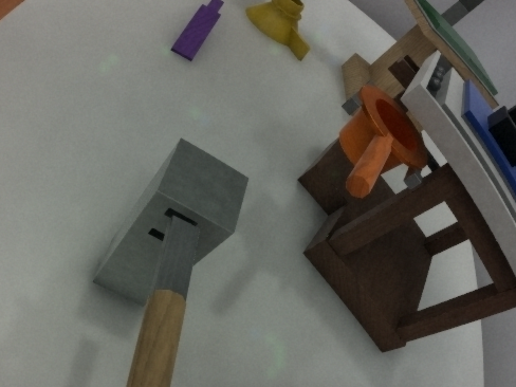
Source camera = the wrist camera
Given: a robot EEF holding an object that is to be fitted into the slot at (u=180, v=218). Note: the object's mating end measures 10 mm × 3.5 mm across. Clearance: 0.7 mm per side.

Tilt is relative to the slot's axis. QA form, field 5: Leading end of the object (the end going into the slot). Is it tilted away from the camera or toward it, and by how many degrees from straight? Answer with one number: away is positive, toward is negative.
5°
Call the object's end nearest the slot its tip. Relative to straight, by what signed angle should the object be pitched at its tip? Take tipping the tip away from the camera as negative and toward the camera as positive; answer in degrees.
+5°
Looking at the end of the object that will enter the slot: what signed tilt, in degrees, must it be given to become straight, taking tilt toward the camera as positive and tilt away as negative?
5°
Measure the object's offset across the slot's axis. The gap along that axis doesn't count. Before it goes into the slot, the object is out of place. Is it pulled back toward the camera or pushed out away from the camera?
Pulled back
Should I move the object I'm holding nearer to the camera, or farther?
I should move it farther.
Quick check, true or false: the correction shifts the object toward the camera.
False
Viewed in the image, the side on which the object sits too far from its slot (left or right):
Right
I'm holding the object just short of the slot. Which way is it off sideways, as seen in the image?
Right.
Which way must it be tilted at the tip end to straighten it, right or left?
right
